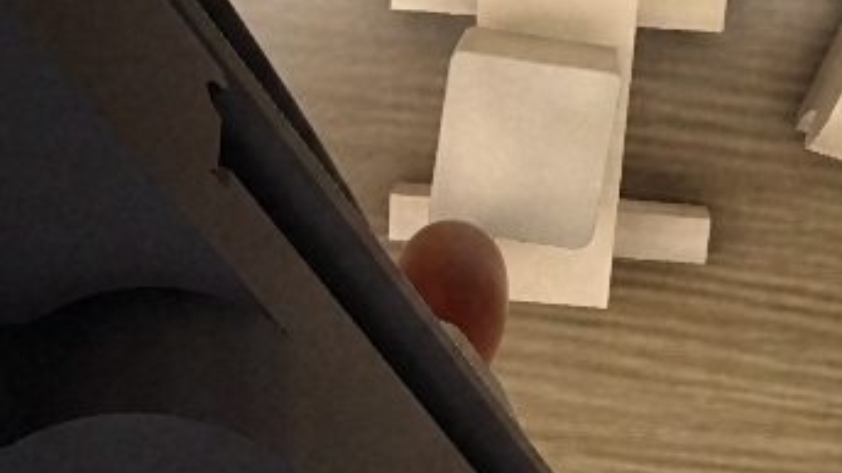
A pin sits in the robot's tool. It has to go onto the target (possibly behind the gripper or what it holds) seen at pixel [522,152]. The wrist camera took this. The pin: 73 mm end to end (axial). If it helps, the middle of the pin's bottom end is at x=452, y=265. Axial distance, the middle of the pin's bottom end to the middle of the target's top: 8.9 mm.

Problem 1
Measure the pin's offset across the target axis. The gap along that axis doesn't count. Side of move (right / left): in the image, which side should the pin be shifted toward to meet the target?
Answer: Right
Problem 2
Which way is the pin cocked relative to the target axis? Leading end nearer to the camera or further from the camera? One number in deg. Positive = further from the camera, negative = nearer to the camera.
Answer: -2
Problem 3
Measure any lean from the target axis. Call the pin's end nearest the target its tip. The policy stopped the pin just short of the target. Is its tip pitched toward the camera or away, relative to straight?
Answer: Its tip is pitched toward the camera.
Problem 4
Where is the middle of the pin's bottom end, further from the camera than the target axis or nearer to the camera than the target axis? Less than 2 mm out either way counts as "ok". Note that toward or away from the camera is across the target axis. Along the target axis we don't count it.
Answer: Further
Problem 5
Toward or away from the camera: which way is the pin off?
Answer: Away from the camera
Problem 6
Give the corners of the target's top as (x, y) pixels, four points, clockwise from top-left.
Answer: x=452, y=45, x=623, y=74, x=589, y=253, x=426, y=226
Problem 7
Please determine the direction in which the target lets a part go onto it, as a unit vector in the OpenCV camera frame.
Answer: [0.05, -0.34, 0.94]
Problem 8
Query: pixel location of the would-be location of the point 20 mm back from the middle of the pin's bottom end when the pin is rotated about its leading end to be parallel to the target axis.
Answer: x=441, y=307
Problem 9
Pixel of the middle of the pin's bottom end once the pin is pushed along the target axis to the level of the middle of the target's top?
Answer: x=457, y=249
